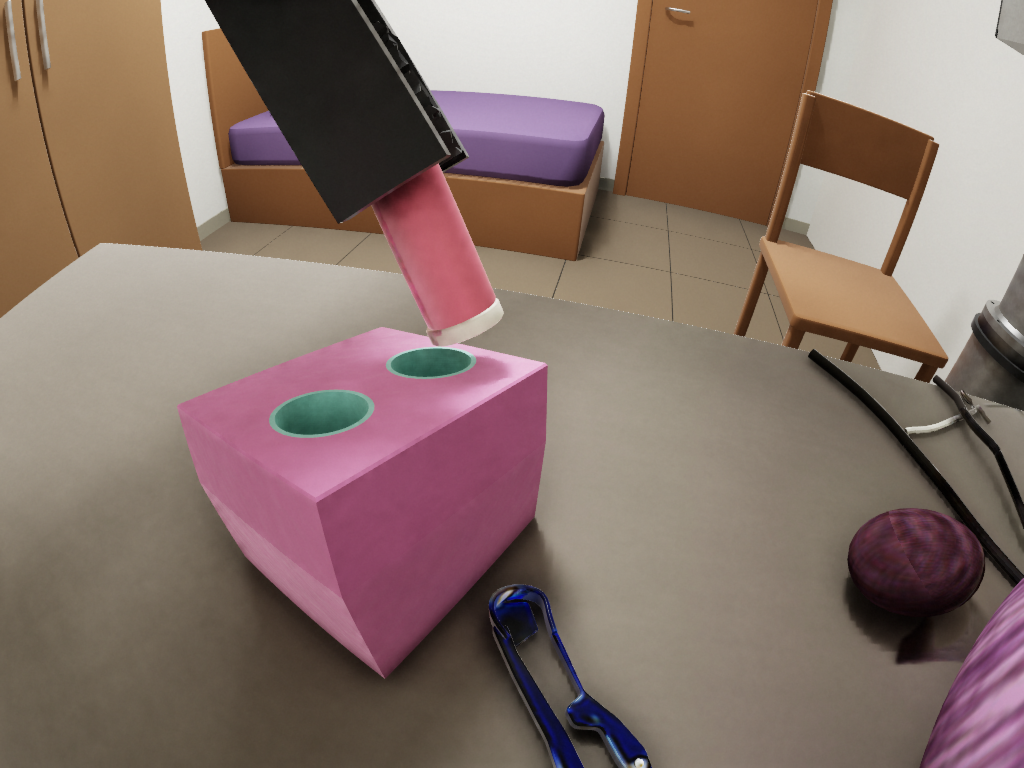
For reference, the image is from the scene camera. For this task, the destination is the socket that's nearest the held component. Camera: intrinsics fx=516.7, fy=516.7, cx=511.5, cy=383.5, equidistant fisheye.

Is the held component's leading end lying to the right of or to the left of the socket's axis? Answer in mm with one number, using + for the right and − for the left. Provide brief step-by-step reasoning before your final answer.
Leading end at (467, 328), socket at (430, 361)
Gap along the axis ≈ 10.5 mm
Pushed straight in, it lands at (469, 365)
Its miss has a component of 38.3 px to the right
Scale that way ≈ 3.6 px/mm
Offset = 38.3 / 3.6 = 10.6 mm
So: +10.6
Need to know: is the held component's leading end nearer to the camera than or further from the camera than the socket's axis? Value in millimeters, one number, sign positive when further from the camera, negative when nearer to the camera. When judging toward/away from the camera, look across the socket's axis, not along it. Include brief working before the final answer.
Leading end at (467, 328), socket at (430, 361)
Gap along the axis ≈ 10.5 mm
Pushed straight in, it lands at (469, 365)
Its miss has a component of 6.0 px nearer to the camera
Scale that way ≈ 1.28 px/mm
Offset = 6.0 / 1.28 = 4.7 mm
So: -4.7
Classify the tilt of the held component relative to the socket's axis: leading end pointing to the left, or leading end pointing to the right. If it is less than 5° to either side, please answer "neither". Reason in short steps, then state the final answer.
Leading end at (467, 328)
30 mm back along its center line: (421, 225)
If it were straight, that would be at (464, 215)
The difference has a component of 43.3 px to the left
At about 3.96 px/mm, that's 43.3 / 3.96 = 10.9 mm
Its rear end leans asin(10.9 / 30) = 21° that way, so its leading end points to the right
So: right
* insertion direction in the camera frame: [0.01, 0.92, 0.39]
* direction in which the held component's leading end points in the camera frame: [0.37, 0.85, 0.38]
